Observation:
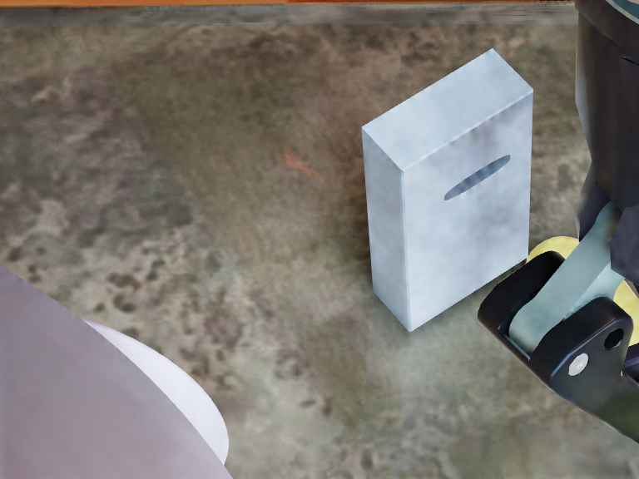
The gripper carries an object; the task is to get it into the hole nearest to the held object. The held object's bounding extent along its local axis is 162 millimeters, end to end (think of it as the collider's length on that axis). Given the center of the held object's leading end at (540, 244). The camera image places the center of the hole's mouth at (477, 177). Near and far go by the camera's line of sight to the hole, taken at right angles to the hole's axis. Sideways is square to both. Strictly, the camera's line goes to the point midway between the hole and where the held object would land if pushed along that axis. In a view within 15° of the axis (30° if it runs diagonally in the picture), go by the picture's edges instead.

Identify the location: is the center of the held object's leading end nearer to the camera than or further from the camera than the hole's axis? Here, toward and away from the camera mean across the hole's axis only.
further
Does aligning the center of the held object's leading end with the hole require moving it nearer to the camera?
yes
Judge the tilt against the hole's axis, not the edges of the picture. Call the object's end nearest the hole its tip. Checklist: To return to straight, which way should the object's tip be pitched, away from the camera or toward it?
The tip should be pitched 3° toward the camera.
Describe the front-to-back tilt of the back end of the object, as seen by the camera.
Leaning toward the camera
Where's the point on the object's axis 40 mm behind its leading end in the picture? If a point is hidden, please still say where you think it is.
(631, 341)
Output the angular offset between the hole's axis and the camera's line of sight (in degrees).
62°
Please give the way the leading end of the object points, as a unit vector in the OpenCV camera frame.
[-0.55, -0.64, 0.53]
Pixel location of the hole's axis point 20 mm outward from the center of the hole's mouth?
(522, 224)
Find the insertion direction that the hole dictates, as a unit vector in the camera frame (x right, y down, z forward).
[-0.58, -0.66, 0.49]
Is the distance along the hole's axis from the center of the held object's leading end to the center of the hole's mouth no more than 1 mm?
no
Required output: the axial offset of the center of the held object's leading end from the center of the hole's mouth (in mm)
26.0 mm
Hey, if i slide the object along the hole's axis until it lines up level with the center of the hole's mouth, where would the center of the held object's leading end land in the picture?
(482, 183)
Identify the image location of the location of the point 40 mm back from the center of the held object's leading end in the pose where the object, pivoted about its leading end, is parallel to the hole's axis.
(634, 343)
